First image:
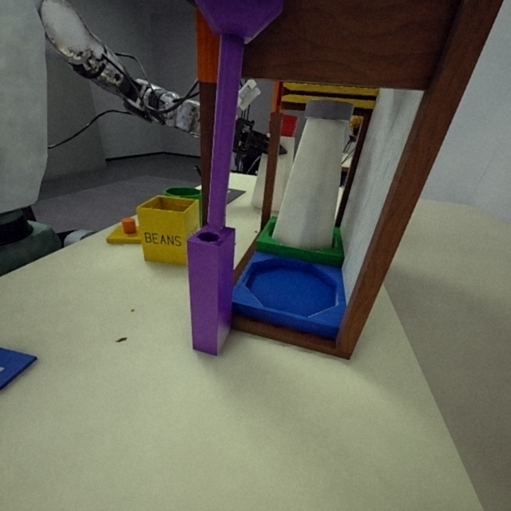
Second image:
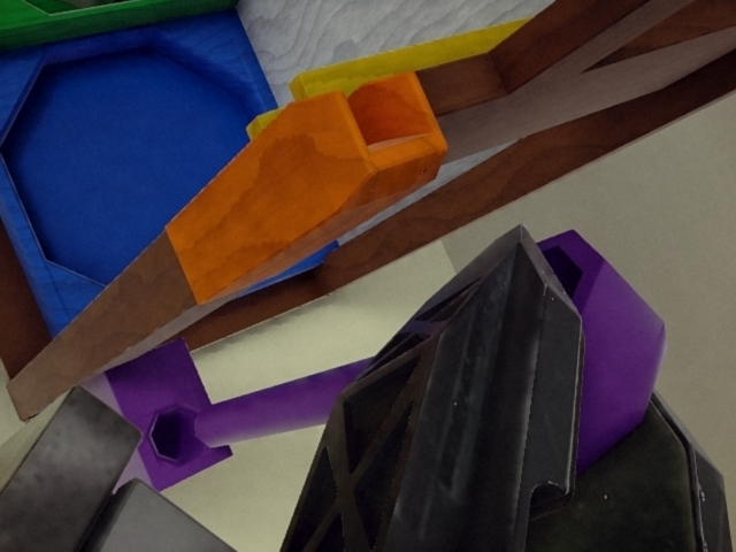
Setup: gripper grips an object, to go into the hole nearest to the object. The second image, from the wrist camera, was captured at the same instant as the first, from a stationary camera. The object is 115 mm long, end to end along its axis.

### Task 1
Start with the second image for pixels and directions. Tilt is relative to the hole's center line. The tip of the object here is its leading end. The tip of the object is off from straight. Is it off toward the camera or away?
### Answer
toward
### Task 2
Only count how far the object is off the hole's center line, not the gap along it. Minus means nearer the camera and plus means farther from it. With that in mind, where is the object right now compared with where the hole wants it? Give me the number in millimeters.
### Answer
+4.6 mm
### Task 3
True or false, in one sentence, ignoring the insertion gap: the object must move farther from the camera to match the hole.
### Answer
False, it must not move farther from the camera.
